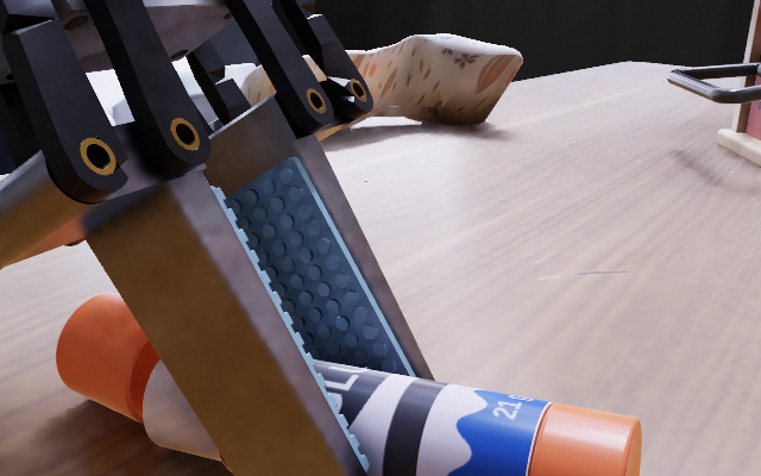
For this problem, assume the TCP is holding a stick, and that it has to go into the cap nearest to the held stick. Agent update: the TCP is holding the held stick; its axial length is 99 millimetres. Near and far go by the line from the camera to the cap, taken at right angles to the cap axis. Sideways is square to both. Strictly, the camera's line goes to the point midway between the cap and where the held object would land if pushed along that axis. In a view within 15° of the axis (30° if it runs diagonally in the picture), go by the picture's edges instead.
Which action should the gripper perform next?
Swing the stick's rear end 9° down in the image and 4° towards the camera, pivoting on its leading end. Move the stick 0.0044 m up in the image and 0.0013 m away from the camera. Then slide it straight in.
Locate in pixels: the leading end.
x=176, y=395
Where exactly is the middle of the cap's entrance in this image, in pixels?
x=170, y=371
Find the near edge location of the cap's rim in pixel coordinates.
x=137, y=357
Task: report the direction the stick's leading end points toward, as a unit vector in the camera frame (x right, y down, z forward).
[-0.91, -0.10, 0.41]
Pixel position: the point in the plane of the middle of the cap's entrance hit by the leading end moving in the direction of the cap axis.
x=158, y=387
